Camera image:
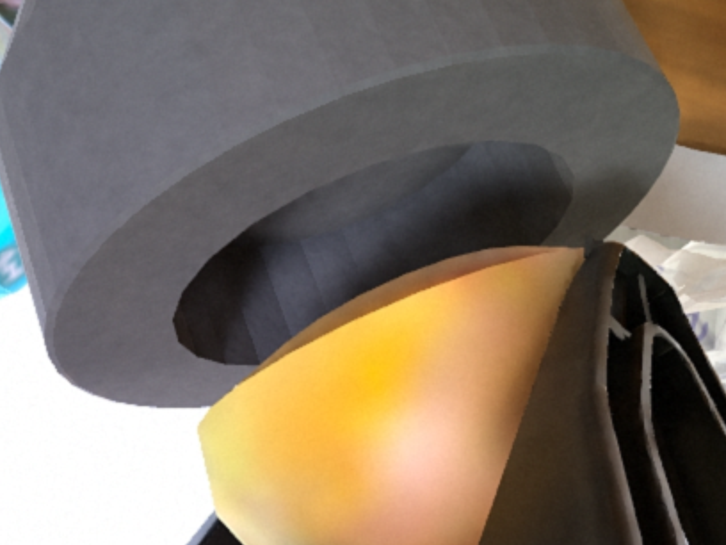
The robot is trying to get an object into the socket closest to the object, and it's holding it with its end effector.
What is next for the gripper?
Tilt the object's rear end 2 degrees left and 4 degrees toward the camera, pivoting on its leading end. Shift the object 1 mm right and 10 mm away from the camera. Then push it straight in.
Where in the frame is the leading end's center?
(397, 330)
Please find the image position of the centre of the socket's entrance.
(380, 268)
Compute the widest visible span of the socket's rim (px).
429 px
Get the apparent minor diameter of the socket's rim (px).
166 px
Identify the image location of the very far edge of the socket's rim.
(405, 330)
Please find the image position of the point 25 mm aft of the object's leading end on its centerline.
(471, 491)
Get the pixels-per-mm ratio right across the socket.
6.3
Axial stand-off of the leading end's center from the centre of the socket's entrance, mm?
14 mm
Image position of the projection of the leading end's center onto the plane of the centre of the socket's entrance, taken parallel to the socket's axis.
(363, 248)
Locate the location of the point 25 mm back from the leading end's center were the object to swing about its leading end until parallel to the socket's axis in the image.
(465, 492)
